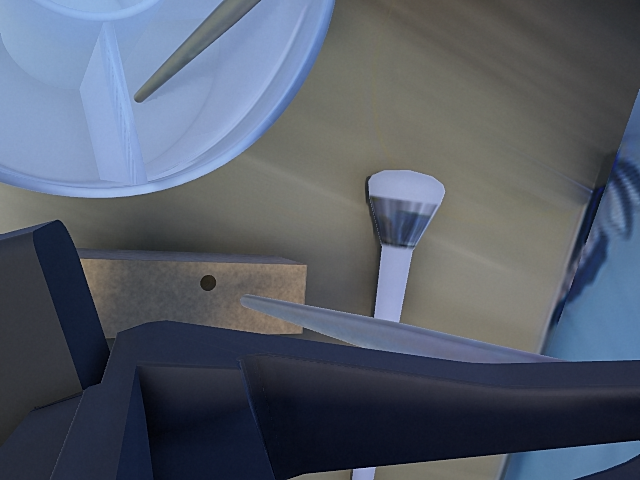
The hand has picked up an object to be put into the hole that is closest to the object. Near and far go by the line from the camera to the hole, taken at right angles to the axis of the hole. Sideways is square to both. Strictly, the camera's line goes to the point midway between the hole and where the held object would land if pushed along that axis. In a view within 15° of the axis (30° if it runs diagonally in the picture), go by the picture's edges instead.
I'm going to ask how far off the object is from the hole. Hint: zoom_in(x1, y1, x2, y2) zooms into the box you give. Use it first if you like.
zoom_in(180, 200, 320, 340)
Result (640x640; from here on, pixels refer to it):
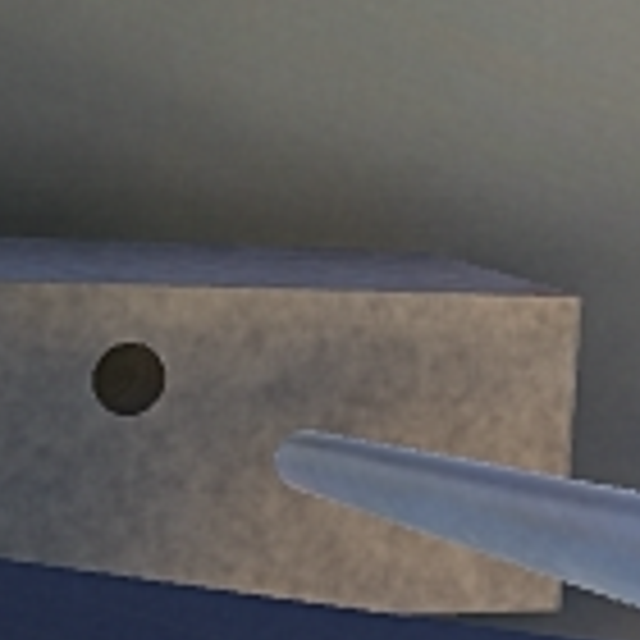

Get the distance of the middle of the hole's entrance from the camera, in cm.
22.0 cm

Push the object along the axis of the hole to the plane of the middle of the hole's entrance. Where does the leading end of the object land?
(166, 388)

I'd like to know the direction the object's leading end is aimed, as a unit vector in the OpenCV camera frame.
[-0.54, -0.03, 0.84]

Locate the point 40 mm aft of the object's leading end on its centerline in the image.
(602, 539)

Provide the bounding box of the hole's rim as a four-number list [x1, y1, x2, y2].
[92, 342, 165, 416]

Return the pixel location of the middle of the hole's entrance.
(129, 379)

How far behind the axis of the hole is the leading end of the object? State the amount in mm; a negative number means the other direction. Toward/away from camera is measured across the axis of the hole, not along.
3

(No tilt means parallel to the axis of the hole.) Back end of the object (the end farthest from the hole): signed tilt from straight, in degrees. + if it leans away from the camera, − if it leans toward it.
6°

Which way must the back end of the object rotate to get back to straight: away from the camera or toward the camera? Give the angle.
Toward the camera, 6°

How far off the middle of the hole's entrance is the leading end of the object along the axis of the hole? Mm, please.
33 mm

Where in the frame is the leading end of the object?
(293, 457)

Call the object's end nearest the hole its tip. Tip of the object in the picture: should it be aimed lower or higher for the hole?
higher

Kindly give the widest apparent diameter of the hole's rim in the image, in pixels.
76 px

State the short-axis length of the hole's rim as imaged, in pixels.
72 px
